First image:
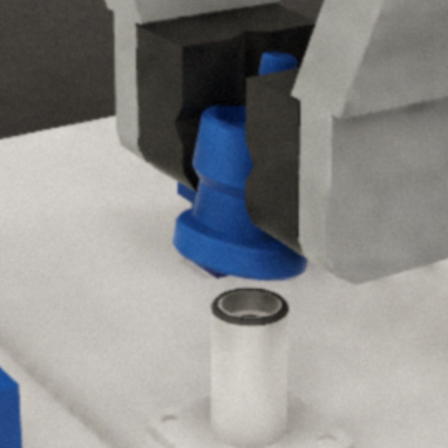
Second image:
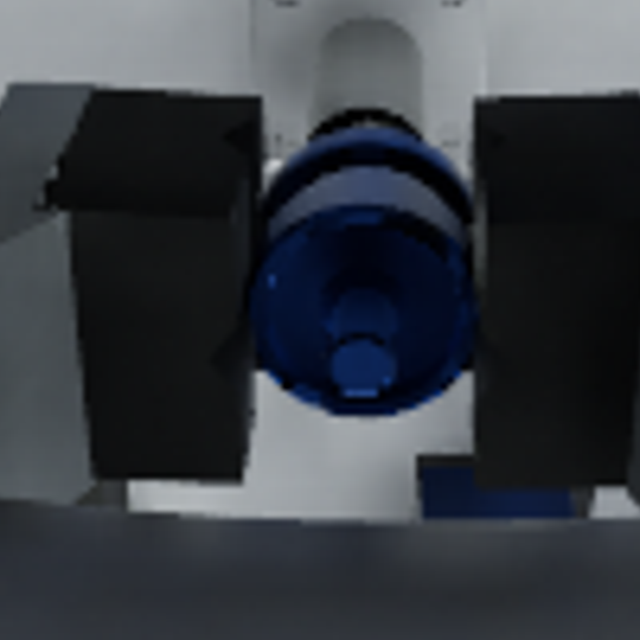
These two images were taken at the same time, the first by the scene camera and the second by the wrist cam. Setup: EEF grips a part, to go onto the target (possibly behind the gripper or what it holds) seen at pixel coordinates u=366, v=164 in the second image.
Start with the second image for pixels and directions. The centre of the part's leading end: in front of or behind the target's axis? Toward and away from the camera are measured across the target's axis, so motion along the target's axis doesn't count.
behind
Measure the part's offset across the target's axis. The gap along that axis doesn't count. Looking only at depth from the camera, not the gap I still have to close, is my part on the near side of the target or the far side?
It's on the far side.
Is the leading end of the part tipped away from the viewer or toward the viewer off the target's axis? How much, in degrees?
away, 13°
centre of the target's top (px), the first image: (250,303)
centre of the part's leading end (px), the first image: (238,258)
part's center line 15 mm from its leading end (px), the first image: (266,122)
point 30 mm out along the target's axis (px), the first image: (252,38)
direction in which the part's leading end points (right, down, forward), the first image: [-0.19, 0.96, 0.21]
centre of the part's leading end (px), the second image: (368,229)
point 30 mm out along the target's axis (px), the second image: (357,444)
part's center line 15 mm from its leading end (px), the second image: (362,315)
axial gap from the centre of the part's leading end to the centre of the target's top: 5.9 mm
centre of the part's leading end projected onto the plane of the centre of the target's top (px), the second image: (369,184)
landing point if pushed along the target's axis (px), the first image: (238,308)
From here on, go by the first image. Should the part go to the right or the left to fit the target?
It should go to the right.
